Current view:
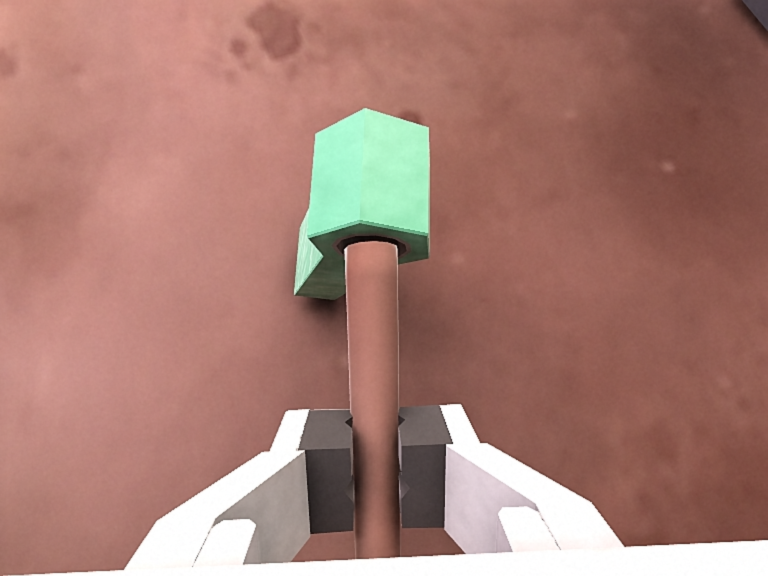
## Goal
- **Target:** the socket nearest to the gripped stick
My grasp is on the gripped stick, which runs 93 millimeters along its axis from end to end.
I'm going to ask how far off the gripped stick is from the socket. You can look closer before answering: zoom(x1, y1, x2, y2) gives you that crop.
zoom(150, 150, 510, 510)
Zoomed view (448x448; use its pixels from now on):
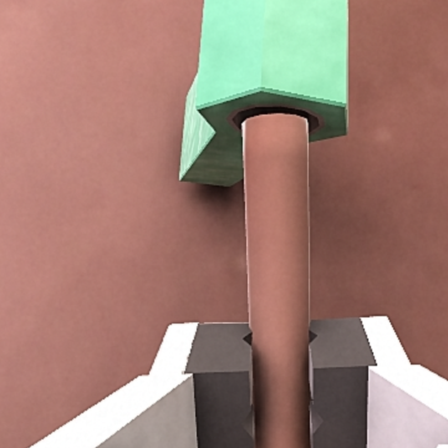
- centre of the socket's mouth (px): [276, 123]
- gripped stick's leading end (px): [275, 123]
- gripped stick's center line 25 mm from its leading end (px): [279, 265]
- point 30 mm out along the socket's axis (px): [269, 280]
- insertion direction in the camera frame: [0.03, -0.97, 0.24]
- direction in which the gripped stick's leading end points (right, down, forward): [-0.03, -0.98, 0.17]
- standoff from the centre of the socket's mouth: 2.7 mm
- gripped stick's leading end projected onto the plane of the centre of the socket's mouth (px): [275, 109]
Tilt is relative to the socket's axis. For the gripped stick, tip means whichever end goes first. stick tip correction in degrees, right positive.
4
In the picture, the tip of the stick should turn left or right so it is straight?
right
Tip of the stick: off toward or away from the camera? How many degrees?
Toward, 4°
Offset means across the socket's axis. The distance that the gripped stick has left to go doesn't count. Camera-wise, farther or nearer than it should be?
Nearer
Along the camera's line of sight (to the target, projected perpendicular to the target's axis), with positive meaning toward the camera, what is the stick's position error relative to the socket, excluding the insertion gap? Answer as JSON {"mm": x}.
{"mm": 7.5}
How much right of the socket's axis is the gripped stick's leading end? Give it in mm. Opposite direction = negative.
-0.2
